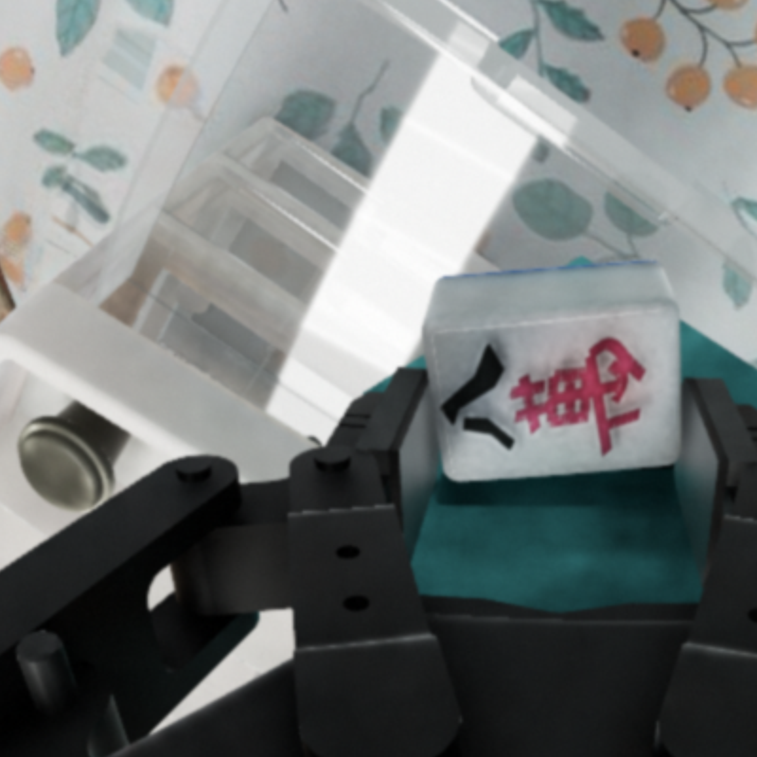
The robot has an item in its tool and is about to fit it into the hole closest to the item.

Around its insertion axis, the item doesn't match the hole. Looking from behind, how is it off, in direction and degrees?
Counter-clockwise by 5.4°
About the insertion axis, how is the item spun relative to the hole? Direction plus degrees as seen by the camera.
CCW 5.4°
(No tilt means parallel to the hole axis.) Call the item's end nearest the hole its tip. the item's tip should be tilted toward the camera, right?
no
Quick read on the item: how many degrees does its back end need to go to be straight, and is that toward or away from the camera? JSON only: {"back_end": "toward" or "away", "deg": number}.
{"back_end": "toward", "deg": 3.7}
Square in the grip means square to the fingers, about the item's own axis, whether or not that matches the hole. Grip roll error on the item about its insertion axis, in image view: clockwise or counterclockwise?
counterclockwise
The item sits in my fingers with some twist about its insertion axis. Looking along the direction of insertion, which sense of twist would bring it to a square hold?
Clockwise
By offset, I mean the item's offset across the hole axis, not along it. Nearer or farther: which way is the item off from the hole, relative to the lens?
Nearer
